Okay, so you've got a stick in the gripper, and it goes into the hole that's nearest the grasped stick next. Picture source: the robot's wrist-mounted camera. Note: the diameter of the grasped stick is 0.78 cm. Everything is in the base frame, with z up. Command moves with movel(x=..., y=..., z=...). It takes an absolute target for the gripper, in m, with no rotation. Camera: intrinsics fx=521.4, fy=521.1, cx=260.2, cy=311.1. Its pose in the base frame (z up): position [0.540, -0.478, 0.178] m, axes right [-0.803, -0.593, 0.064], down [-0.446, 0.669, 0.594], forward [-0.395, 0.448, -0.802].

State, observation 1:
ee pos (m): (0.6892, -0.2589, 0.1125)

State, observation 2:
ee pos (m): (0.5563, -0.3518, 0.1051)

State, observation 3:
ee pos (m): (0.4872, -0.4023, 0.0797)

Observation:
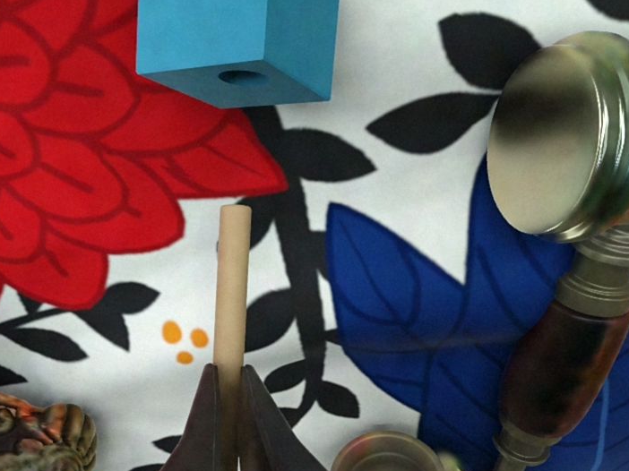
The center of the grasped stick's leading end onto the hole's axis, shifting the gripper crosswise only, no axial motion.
movel(x=0.4883, y=-0.4040, z=0.0836)

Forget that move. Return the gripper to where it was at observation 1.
movel(x=0.6892, y=-0.2589, z=0.1125)

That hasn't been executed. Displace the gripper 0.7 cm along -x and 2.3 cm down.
movel(x=0.4802, y=-0.4023, z=0.0567)
